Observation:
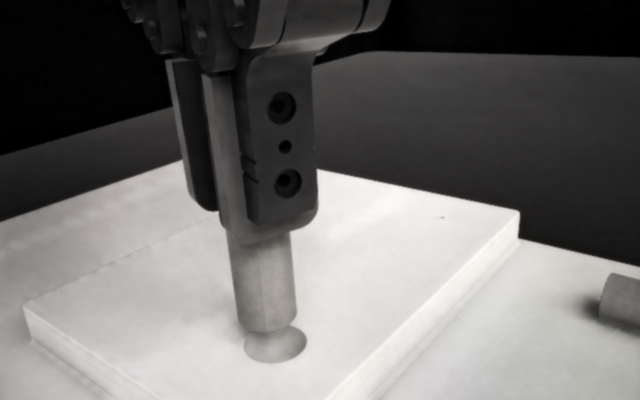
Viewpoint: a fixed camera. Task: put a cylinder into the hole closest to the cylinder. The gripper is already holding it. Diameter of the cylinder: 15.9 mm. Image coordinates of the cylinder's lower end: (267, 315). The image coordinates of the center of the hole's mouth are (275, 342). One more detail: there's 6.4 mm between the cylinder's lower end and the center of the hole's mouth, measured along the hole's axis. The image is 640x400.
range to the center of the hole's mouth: 15.3 cm
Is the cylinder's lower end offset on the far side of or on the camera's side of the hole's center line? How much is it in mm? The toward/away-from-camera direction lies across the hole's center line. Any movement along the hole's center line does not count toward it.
far side, 3.6 mm
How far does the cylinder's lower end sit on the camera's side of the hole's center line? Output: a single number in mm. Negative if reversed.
-3.6
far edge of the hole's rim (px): (273, 324)
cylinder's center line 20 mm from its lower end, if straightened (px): (260, 249)
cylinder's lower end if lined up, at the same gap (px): (273, 322)
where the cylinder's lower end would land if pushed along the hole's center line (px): (269, 335)
